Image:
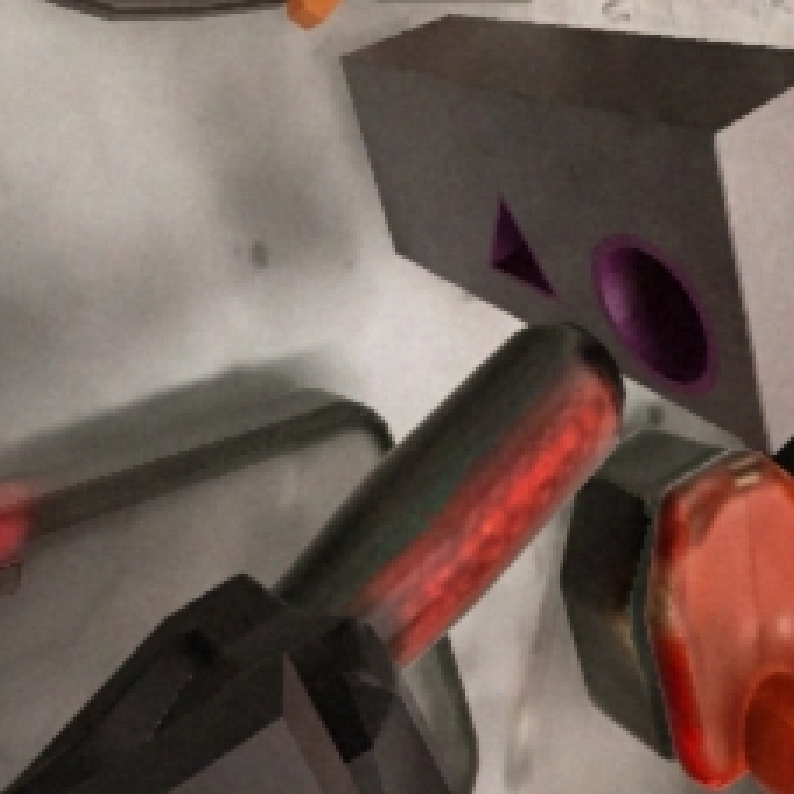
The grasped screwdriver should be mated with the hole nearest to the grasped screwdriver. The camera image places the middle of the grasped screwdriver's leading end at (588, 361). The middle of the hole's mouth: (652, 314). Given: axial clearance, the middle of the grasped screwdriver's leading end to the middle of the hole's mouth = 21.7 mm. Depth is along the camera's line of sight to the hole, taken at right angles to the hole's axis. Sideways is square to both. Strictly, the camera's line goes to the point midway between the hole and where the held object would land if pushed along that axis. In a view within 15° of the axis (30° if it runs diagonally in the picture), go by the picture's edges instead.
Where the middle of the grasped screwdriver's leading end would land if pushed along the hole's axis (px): (658, 310)
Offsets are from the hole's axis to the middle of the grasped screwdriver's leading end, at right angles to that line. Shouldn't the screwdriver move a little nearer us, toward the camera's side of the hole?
No
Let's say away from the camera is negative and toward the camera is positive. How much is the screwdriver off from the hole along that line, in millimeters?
+3.0 mm
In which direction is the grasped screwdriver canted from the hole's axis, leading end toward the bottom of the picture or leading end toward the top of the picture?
Up
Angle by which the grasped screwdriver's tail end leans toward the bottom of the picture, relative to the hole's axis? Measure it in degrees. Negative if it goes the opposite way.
10
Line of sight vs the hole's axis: 58 deg
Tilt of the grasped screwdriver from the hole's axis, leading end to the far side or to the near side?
Far side
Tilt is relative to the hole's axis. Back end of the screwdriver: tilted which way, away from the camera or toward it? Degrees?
Toward the camera, 2°
